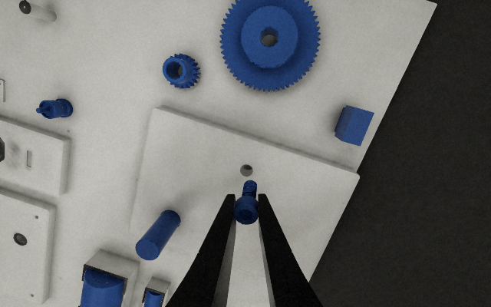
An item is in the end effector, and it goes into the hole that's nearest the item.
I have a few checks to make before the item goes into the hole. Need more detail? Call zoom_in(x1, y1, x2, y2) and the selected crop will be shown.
zoom_in(200, 120, 300, 220)
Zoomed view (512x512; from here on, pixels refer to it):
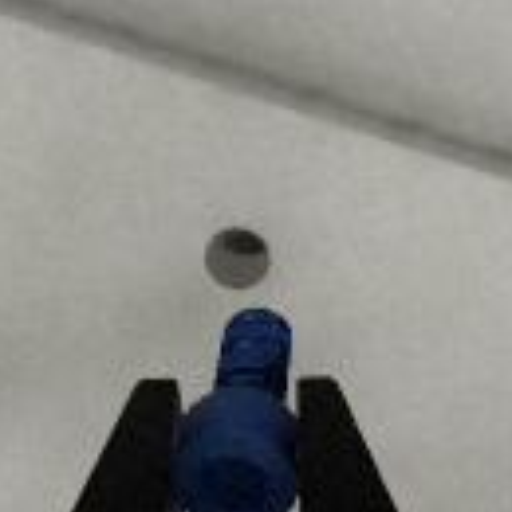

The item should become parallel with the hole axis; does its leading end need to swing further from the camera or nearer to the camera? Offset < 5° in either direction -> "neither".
further

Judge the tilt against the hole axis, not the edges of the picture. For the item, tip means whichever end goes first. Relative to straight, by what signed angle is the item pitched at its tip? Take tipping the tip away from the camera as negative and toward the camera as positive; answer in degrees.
+7°

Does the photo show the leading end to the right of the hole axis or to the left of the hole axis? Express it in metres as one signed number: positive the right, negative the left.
+0.0047

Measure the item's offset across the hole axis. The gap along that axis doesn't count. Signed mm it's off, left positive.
-4.7 mm
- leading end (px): (258, 333)
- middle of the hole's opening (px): (237, 259)
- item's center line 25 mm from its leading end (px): (238, 460)
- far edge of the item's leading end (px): (251, 362)
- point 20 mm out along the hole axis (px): (222, 313)
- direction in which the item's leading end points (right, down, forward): [0.10, -0.39, 0.92]
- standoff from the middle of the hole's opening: 0.0240 m
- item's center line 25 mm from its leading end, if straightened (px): (239, 432)
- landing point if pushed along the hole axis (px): (271, 265)
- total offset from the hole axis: 0.0047 m
